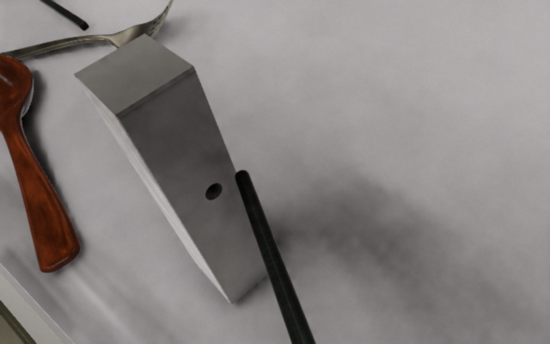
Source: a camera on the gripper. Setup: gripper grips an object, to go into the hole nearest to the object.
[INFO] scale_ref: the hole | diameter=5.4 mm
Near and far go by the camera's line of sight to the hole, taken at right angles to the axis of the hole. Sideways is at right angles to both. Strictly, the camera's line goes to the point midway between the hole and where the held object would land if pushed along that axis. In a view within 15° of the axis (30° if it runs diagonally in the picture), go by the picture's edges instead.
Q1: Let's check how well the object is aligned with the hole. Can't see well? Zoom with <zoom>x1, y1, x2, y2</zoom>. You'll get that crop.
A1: <zoom>170, 90, 340, 260</zoom>
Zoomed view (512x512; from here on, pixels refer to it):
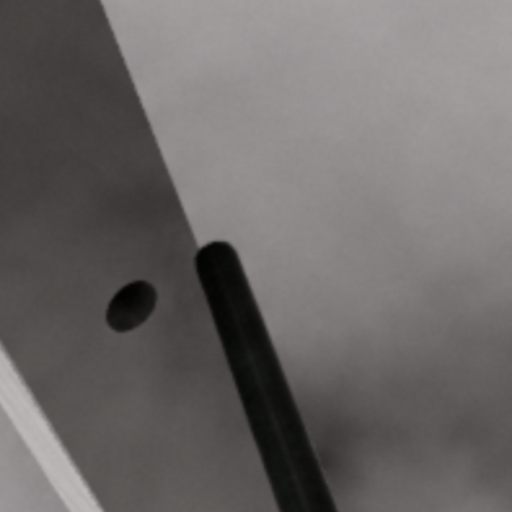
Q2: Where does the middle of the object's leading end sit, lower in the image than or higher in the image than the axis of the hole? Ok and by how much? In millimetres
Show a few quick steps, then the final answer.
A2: Leading end at [213, 251], hole at [131, 306]
Gap along the axis ≈ 4.1 mm
Pushed straight in, it lands at [186, 228]
Its miss has a component of 94.4 px up in the image
Scale that way ≈ 11.18 px/mm
Offset = 94.4 / 11.18 = 8.4 mm
Answer: higher, 8.4 mm
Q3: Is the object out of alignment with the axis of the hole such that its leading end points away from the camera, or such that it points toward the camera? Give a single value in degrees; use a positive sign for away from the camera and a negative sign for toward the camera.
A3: 7
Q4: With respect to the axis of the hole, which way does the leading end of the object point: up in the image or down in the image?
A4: up
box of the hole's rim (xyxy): [106, 280, 156, 331]
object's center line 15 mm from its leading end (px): [259, 377]
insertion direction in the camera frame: [-0.63, -0.49, 0.61]
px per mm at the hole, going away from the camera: 7.4
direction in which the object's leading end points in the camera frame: [-0.30, -0.67, 0.68]
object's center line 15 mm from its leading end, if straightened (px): [320, 342]
